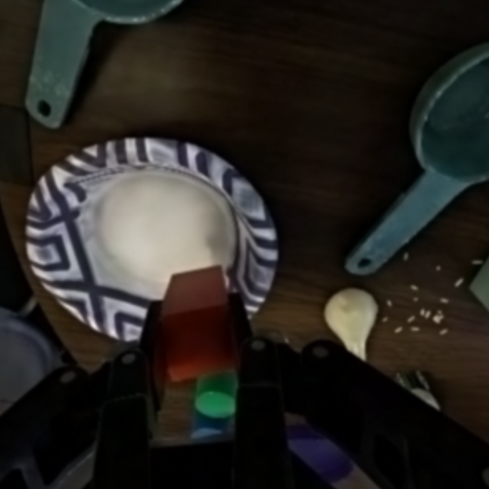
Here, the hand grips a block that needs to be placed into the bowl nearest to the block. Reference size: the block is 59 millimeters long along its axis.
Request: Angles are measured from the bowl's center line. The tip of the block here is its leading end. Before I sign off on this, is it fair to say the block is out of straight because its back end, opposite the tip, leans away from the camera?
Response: No
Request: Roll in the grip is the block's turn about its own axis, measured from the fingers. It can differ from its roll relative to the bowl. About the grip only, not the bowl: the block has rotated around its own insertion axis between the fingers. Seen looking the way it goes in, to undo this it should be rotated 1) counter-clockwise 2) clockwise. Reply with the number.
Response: 2
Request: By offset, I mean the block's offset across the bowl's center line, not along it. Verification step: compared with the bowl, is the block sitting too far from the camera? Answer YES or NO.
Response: YES
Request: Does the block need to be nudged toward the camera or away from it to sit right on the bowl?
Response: Toward it
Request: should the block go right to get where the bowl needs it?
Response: no
